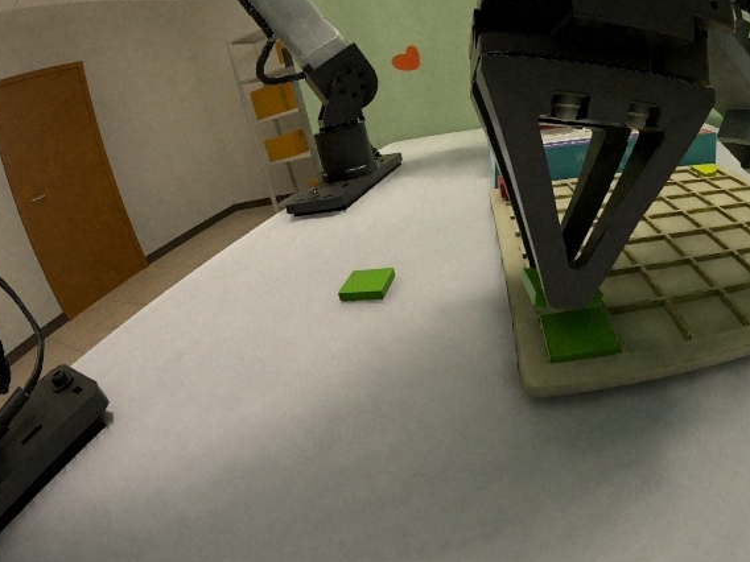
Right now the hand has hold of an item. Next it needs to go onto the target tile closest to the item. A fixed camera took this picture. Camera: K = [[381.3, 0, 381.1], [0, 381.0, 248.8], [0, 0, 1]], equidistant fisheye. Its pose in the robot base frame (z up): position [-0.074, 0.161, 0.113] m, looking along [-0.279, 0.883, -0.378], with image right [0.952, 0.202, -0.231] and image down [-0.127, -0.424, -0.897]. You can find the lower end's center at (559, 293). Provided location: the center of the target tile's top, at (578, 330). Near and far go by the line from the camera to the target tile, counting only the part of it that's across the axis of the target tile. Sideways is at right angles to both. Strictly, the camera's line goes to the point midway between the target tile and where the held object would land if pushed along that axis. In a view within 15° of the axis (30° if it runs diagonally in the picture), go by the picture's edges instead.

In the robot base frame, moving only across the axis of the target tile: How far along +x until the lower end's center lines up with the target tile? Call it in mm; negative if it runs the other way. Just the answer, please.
4.9
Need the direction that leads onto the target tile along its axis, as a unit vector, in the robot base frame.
[0.00, 0.00, -1.00]
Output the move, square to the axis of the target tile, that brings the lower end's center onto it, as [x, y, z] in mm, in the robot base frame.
[4.9, -11.7, 0.0]
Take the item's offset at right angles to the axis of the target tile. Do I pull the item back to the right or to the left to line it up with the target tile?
right
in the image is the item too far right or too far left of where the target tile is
too far left
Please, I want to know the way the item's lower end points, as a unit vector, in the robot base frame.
[-0.19, -0.14, -0.97]
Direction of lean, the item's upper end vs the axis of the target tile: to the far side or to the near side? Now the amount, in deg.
11 degrees to the far side
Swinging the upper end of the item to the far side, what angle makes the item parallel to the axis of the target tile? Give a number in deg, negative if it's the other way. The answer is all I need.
-11
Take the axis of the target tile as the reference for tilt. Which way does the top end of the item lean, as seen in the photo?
Right
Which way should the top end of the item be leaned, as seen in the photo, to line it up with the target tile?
Left
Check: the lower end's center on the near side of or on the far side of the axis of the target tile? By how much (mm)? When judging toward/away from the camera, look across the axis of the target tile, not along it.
10.3 mm to the far side
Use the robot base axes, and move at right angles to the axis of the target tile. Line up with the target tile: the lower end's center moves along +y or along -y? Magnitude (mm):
11.7 mm -y
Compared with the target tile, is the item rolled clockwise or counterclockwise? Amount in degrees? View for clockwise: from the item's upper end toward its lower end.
3 degrees counterclockwise
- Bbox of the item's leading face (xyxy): [521, 279, 601, 308]
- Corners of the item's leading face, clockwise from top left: (521, 279), (579, 281), (601, 308), (533, 307)
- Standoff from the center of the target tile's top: 9.2 mm
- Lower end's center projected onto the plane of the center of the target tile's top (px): (559, 313)
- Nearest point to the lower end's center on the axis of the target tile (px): (579, 309)
